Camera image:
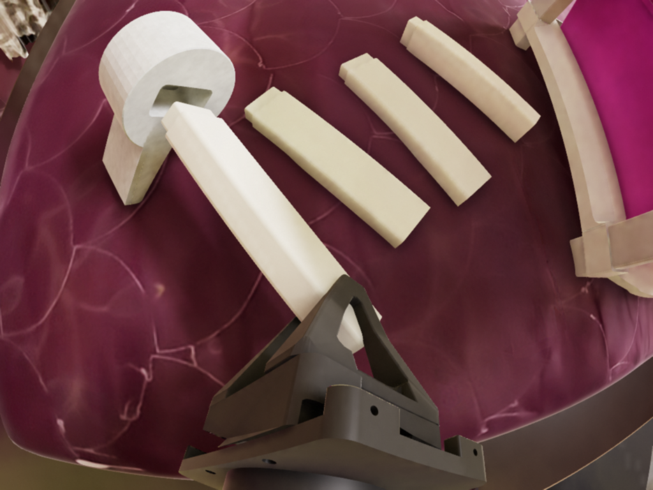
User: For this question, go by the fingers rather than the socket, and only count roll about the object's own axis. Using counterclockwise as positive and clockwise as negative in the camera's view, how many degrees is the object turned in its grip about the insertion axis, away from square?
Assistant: -9°
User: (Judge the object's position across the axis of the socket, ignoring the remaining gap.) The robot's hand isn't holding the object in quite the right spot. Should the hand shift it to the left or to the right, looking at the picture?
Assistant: It should shift it to the right.
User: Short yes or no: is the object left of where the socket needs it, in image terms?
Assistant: Yes
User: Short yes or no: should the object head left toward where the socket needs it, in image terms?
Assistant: No
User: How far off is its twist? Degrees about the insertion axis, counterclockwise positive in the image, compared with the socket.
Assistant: -9
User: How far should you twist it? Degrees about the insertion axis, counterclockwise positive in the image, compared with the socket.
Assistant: +9
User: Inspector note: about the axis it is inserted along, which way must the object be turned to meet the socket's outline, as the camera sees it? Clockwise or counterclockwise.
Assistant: counterclockwise
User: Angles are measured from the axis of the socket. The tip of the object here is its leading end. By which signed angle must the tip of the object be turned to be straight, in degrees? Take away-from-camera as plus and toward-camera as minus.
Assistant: +2°
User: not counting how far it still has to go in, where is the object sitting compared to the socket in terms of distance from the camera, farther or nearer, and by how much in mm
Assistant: farther, 1.8 mm
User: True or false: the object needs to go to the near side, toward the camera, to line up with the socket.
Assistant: True
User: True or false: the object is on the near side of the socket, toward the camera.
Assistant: False
